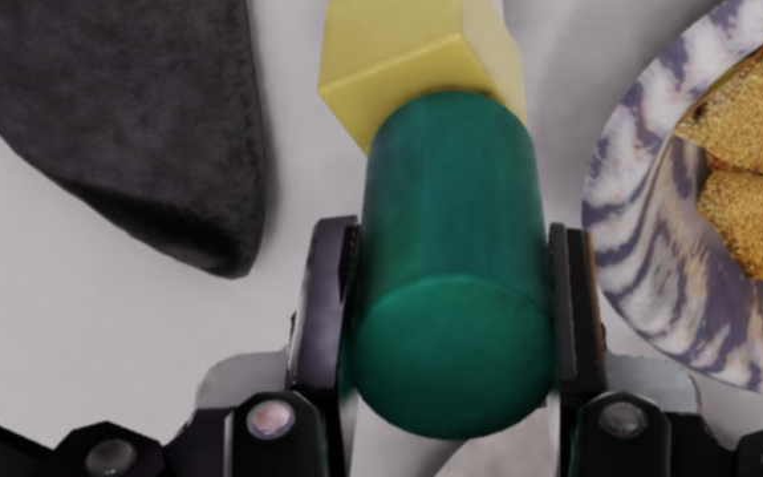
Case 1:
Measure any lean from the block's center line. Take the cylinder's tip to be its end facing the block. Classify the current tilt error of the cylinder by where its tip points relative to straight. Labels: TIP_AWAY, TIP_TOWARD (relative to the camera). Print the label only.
TIP_AWAY

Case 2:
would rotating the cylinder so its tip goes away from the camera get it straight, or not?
no

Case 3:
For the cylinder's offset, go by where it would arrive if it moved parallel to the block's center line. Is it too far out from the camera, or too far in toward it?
Too far out from the camera, 4 mm.

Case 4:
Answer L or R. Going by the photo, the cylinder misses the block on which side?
R
